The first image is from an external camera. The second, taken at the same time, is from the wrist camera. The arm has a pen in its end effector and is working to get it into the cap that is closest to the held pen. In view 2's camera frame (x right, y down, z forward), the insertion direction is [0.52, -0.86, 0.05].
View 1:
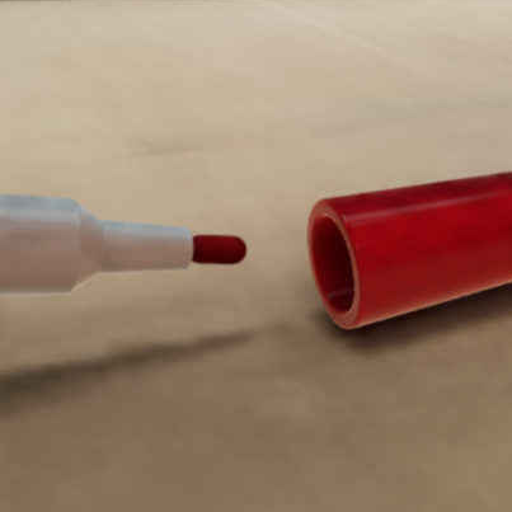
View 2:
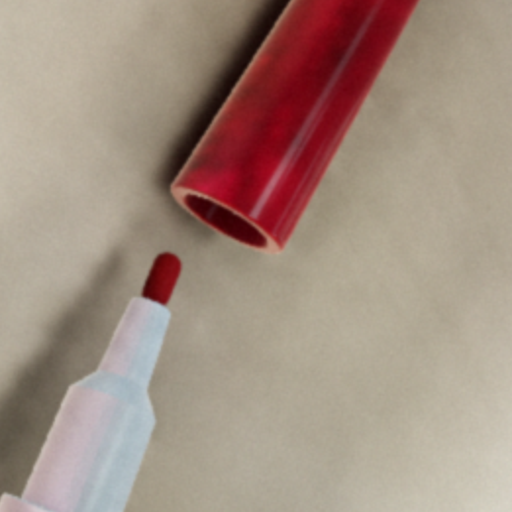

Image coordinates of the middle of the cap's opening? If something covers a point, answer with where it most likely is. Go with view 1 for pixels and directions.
[332, 264]
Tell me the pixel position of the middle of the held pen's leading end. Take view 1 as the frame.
[245, 250]
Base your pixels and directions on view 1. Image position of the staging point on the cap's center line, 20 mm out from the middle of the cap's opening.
[166, 301]
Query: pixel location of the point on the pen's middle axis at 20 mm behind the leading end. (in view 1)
[68, 246]
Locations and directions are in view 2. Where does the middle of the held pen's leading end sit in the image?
[171, 254]
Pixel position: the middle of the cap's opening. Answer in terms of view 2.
[225, 221]
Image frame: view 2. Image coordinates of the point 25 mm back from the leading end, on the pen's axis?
[96, 443]
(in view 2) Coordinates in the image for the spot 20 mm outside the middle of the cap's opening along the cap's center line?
[146, 353]
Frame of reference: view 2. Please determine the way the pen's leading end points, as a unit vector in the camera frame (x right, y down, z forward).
[0.37, -0.90, 0.22]
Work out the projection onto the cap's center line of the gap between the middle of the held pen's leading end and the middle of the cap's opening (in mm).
8.3 mm
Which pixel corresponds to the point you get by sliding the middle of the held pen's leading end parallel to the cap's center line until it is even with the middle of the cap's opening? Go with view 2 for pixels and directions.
[206, 197]
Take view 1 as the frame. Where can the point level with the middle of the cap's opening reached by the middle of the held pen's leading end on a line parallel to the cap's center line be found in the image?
[309, 237]
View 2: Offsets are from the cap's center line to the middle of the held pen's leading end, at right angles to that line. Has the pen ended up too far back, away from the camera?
No
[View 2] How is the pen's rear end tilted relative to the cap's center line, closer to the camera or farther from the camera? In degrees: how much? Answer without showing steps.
closer, 9.8°
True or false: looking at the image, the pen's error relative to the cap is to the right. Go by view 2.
False
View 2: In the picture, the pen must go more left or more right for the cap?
More right
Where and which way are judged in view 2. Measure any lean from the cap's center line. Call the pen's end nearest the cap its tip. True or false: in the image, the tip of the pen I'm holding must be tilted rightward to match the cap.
True
